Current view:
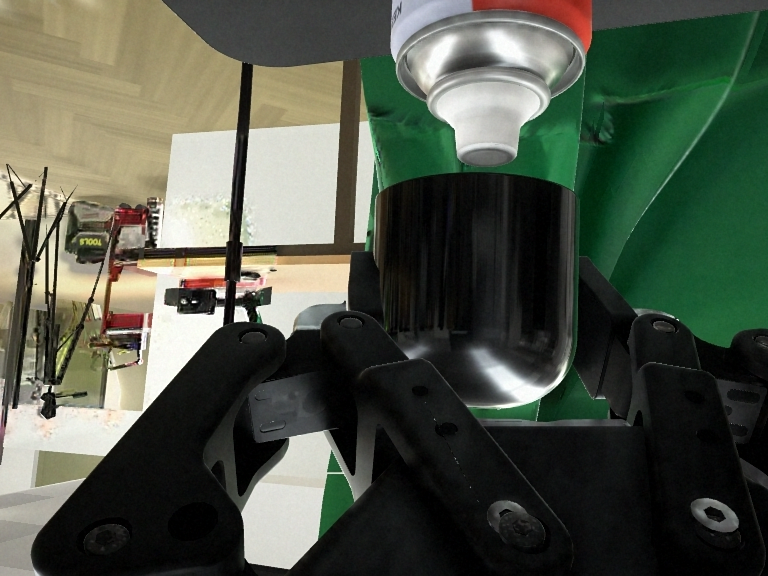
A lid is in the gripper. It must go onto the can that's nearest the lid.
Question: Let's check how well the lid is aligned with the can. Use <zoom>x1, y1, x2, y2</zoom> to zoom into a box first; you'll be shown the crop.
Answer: <zoom>260, 40, 630, 410</zoom>
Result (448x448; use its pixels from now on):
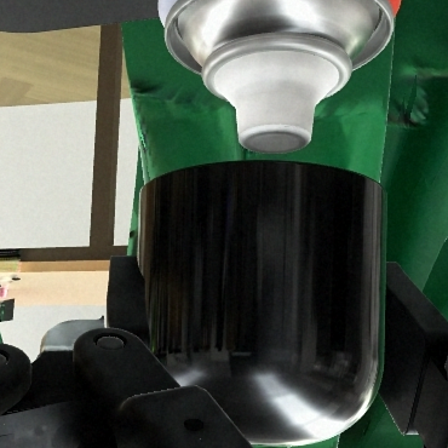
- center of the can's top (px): (274,143)
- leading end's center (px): (260,199)
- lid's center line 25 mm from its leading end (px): (257,312)
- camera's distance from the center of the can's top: 16.8 cm
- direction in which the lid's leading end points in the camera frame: [0.05, -0.99, 0.15]
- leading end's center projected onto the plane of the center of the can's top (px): (261,149)

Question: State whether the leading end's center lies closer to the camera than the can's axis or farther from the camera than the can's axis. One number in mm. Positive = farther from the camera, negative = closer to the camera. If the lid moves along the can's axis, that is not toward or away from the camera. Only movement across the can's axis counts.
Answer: +4

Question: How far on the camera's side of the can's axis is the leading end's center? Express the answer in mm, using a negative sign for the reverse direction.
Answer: -4
